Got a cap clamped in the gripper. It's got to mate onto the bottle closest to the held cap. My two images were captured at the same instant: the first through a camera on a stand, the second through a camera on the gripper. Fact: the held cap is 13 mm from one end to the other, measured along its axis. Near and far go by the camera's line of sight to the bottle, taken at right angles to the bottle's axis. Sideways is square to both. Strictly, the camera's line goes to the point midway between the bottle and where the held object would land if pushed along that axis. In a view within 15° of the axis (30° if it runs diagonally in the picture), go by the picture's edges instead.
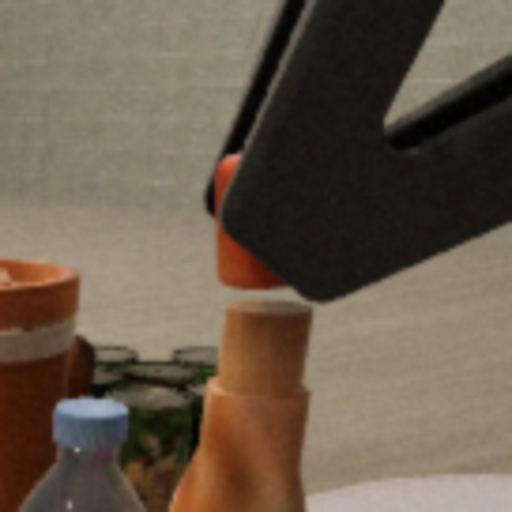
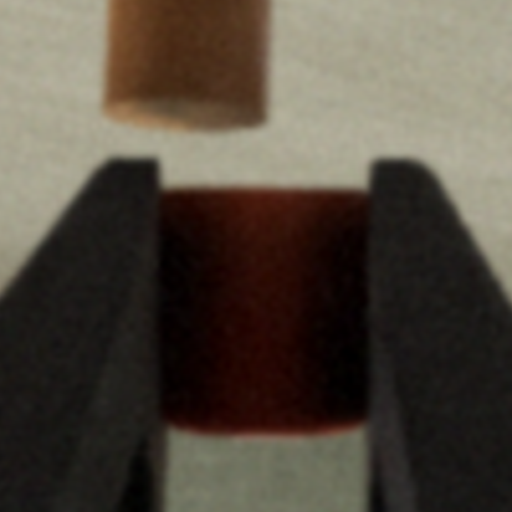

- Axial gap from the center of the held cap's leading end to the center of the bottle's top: 3.8 mm
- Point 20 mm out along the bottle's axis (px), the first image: [295, 119]
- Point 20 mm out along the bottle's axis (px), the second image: [172, 477]
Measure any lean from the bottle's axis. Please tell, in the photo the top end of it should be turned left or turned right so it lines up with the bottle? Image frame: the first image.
right
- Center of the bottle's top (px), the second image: [186, 116]
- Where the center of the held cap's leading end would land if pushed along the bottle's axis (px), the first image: [273, 314]
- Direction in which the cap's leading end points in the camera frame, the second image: [0.00, -0.99, 0.16]
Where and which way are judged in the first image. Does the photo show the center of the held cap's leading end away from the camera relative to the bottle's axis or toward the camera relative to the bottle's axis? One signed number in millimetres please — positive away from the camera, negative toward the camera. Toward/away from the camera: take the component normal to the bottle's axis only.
-4.5
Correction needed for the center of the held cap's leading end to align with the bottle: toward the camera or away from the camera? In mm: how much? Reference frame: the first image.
Away, 4.5 mm
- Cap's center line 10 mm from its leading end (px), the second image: [264, 368]
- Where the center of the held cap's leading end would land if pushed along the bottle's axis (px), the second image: [267, 119]
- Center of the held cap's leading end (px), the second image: [265, 187]
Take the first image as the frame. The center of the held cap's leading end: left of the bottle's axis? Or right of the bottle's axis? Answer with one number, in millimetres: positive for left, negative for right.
-0.5
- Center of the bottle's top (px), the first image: [269, 306]
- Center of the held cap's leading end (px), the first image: [278, 278]
